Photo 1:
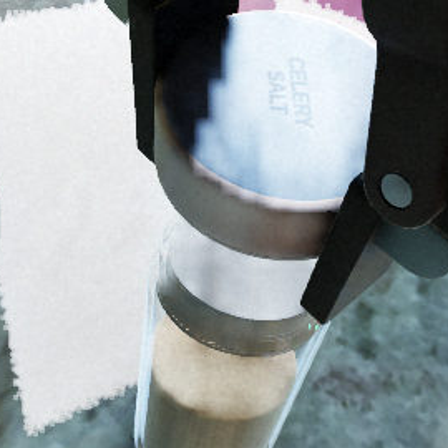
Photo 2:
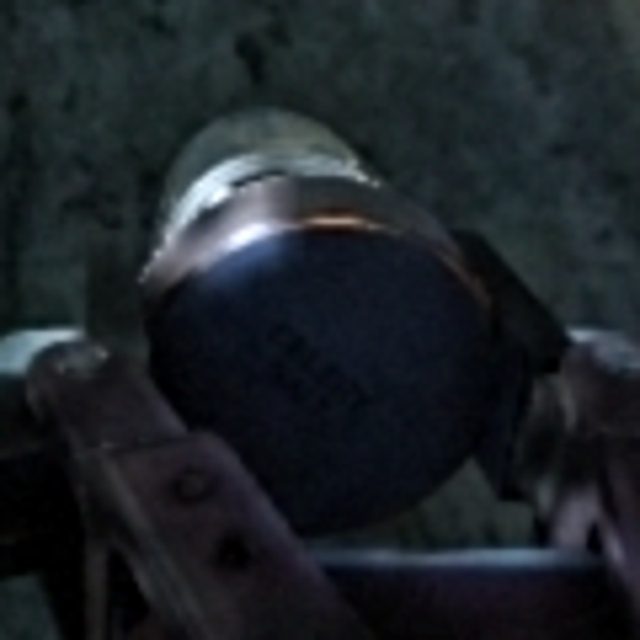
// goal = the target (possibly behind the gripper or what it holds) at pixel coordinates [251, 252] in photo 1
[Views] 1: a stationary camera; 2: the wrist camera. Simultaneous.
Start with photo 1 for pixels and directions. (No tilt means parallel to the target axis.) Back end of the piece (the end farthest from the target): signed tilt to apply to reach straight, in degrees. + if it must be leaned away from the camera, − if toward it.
12.2°
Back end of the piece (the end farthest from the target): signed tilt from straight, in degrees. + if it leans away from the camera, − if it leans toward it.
-12.2°
